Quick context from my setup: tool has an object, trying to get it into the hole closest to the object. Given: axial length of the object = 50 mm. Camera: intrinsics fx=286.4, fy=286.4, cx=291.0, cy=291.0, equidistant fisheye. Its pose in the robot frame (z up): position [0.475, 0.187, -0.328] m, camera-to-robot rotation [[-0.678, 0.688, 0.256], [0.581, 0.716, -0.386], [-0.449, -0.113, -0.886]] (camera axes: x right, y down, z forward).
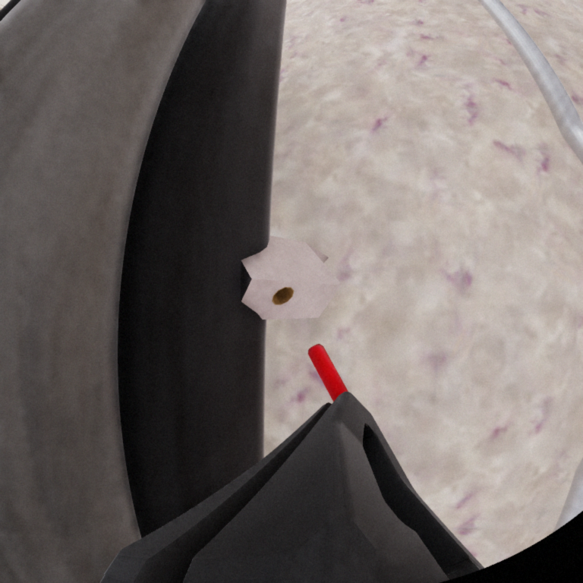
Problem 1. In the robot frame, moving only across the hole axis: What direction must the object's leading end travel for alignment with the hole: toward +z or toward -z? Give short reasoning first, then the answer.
Move to the right ≈ 0.5 mm, along [-0.93, 0.09, -0.35]
Move further from the camera ≈ -2.9 mm, along [0.36, 0.23, -0.90]
z: 0.5 × -0.35 + -2.9 × -0.9 = 2.4 mm
Final answer: +z
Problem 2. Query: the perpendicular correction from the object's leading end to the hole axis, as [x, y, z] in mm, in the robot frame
[-1.6, -0.6, 2.5]
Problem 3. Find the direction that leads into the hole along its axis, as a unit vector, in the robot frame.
[0.00, -0.97, -0.24]
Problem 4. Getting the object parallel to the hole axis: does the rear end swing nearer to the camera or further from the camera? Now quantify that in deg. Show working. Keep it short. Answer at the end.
If it were straight, the object would be seen about 65° from end-on
It's seen about 77° from end-on
Its rear end leans 77 - 65 = 12° further from the camera, so its leading end points nearer to the camera
Final answer: 12 degrees nearer
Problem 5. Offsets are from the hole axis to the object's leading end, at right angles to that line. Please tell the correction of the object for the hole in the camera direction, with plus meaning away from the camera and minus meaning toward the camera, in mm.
-2.9 mm
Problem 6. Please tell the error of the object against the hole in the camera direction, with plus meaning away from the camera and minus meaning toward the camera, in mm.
+2.9 mm
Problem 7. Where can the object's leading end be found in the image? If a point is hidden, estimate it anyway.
[313, 345]
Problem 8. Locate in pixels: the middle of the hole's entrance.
[283, 296]
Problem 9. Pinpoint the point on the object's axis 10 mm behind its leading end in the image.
[326, 370]
